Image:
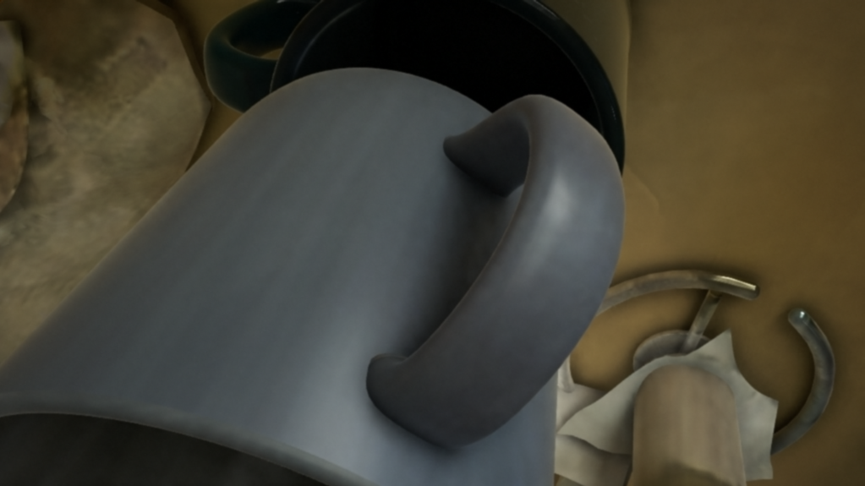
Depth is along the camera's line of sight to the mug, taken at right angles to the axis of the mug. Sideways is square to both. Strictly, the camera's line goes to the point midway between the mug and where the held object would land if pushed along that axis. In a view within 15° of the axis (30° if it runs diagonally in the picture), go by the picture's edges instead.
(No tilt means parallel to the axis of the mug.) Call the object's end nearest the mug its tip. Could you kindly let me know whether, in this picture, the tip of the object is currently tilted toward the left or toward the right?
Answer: The tip is tilted toward the left.

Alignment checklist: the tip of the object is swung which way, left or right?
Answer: left

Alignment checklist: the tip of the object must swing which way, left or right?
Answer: right

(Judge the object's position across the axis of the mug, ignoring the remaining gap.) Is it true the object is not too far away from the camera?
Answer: Yes

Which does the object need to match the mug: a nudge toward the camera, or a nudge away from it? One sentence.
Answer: It needs a nudge away from the camera.

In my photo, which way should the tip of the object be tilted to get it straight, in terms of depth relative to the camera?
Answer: Away from the camera

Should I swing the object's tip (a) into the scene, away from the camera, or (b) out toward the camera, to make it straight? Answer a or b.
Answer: a

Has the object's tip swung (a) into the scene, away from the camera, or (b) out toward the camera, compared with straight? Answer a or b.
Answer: b

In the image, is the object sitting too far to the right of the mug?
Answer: No
